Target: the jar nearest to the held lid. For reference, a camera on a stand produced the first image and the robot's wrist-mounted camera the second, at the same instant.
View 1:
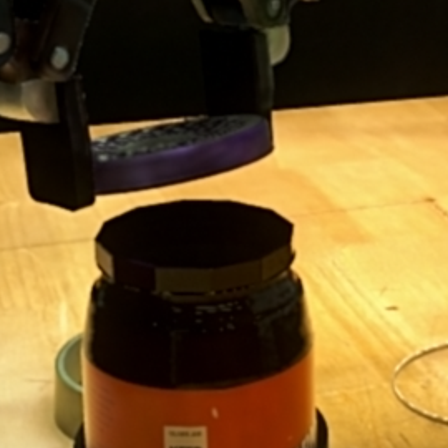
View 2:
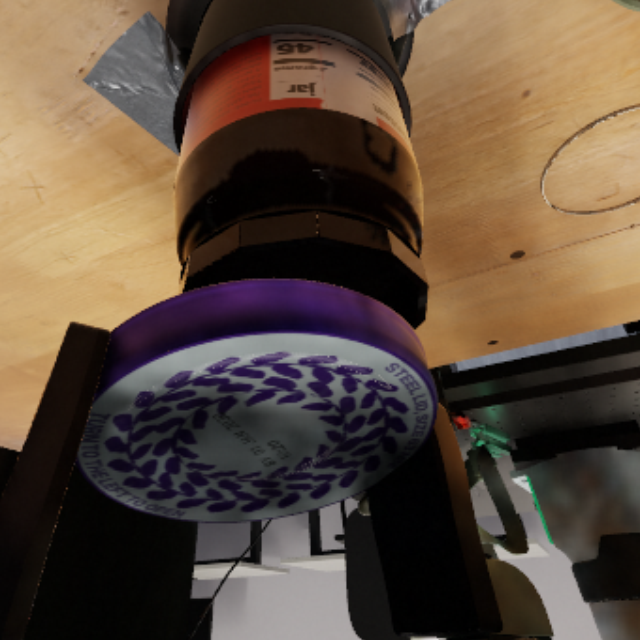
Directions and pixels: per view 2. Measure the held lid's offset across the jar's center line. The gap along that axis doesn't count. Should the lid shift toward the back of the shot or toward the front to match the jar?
Toward the back

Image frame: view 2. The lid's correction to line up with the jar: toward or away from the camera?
Away

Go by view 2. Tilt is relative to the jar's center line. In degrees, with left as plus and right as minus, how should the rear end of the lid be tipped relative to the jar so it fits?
+6°

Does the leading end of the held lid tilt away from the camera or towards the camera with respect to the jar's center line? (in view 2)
away

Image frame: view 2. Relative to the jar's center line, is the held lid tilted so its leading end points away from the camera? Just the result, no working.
yes

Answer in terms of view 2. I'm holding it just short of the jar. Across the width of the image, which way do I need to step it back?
To the right.

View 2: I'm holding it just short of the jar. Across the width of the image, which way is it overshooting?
To the left.
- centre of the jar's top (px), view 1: (195, 231)
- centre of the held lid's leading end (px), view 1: (161, 169)
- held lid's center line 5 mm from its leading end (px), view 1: (158, 152)
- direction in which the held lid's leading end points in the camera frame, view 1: [0.17, 0.97, 0.18]
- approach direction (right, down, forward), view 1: [0.01, 0.95, 0.32]
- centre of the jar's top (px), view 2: (302, 317)
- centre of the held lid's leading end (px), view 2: (258, 401)
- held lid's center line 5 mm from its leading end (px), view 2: (260, 425)
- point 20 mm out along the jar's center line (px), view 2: (306, 401)
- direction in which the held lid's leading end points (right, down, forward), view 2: [-0.12, -0.60, 0.79]
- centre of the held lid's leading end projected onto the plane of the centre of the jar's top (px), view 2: (260, 304)
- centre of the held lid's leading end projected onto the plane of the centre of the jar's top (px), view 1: (164, 241)

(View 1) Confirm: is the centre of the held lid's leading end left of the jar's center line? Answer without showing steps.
yes

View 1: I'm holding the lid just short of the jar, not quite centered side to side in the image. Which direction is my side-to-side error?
Leftward.
